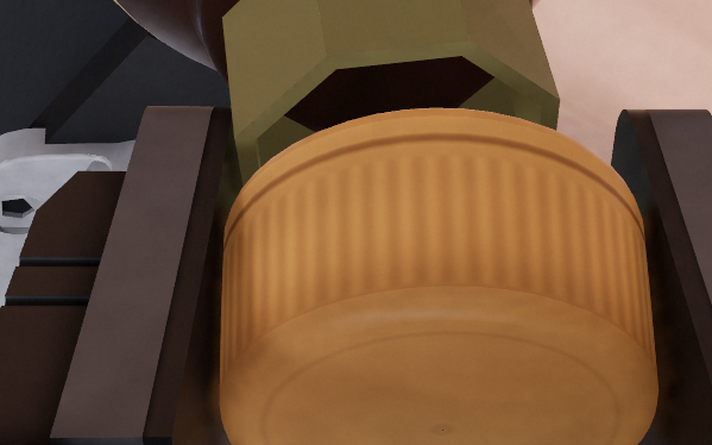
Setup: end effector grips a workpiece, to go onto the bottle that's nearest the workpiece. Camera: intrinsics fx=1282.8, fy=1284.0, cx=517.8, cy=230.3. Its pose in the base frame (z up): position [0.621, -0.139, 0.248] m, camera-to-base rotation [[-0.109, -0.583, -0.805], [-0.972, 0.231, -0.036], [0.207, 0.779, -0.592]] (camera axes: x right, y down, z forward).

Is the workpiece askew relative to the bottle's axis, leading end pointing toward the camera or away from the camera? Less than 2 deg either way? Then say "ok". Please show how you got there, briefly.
If it were straight, the workpiece would be seen about 53° from end-on
It's seen about 53° from end-on
Its back end leans 53 - 53 = 0°
Final answer: ok
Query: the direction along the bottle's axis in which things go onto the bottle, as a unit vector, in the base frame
[0.00, 0.00, -1.00]
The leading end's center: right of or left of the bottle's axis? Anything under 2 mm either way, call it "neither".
neither
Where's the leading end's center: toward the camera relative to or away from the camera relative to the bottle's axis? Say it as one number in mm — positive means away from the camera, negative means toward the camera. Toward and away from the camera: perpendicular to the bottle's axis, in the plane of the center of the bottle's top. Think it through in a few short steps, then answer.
Leading end at [435, 241], bottle at [402, 163]
Gap along the axis ≈ 6.1 mm
Pushed straight on, it lands at [422, 181]
Its miss has a component of 21.1 px away from the camera
Scale that way ≈ 8.16 px/mm
Offset = 21.1 / 8.16 = 2.6 mm
Final answer: 2.6
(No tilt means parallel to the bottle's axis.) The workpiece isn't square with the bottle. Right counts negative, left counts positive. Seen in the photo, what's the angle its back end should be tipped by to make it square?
-8°
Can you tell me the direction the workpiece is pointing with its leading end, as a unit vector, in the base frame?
[-0.02, -0.14, -0.99]
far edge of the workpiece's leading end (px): [457, 351]
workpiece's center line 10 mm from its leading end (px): [439, 352]
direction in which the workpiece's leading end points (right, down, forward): [-0.06, -0.79, 0.61]
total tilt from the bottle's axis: 8 deg
